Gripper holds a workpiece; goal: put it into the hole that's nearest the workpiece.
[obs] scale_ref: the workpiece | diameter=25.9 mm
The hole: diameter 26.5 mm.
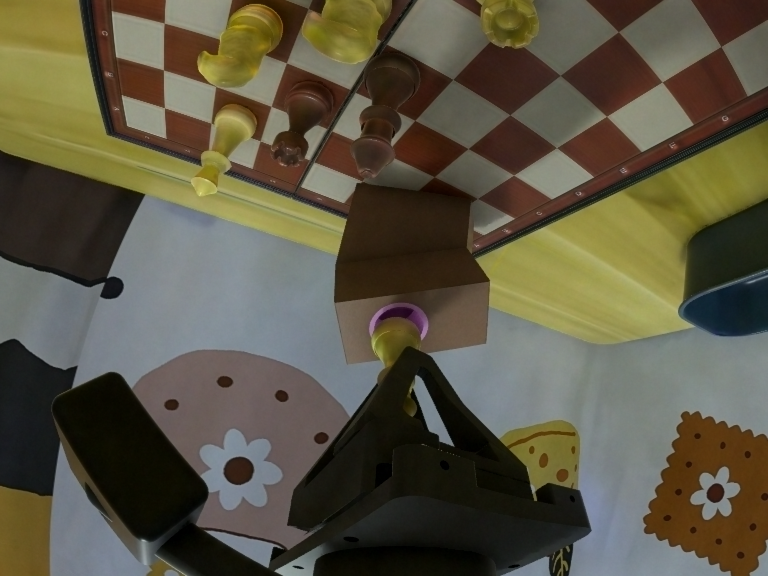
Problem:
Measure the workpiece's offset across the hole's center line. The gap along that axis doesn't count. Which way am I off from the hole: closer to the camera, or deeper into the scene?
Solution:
Deeper into the scene.
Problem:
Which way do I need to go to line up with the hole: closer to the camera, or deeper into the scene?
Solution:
Closer to the camera.
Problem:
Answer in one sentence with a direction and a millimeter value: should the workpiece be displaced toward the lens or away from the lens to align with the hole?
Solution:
It should be displaced 2 mm toward the lens.
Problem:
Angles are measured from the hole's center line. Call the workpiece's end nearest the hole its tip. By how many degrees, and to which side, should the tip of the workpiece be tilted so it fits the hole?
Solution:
7° to the left
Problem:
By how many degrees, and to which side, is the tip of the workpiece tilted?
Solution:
7° to the right
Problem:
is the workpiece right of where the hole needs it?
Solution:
no
